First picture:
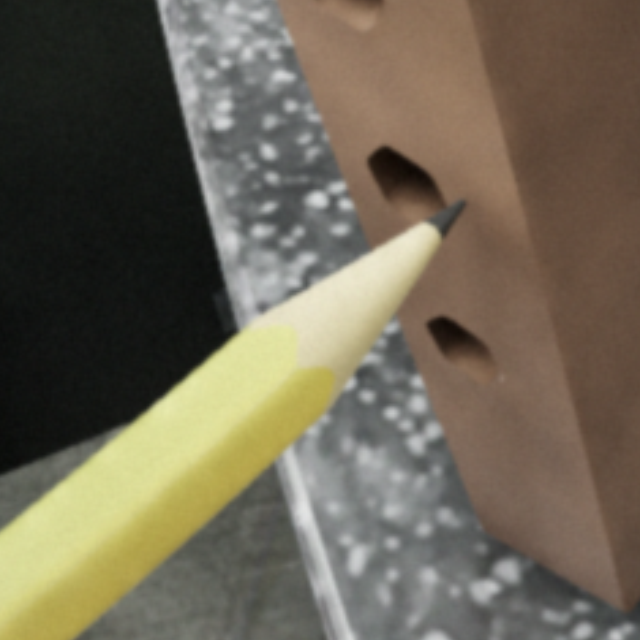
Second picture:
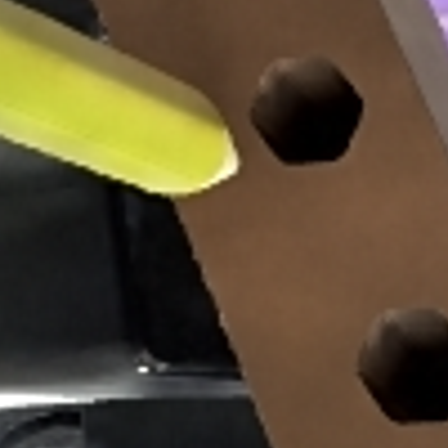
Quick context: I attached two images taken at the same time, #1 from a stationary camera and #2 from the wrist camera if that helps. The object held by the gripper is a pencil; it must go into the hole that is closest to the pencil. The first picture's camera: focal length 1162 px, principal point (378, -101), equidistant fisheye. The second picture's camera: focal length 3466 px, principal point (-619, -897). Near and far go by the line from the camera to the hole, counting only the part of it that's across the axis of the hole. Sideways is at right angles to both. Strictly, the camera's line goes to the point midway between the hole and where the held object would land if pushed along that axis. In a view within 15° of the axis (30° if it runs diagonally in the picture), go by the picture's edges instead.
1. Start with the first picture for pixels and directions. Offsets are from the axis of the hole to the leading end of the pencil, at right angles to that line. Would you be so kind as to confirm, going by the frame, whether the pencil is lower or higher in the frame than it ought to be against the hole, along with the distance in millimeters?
Lower, 3 mm
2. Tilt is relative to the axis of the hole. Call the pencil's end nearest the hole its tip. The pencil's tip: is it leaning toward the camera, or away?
away
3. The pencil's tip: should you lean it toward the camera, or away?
toward
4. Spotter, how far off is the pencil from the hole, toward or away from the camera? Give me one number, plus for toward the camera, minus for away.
+5 mm
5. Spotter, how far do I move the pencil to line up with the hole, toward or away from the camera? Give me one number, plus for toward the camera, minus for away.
-5 mm
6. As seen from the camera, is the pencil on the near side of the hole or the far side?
near
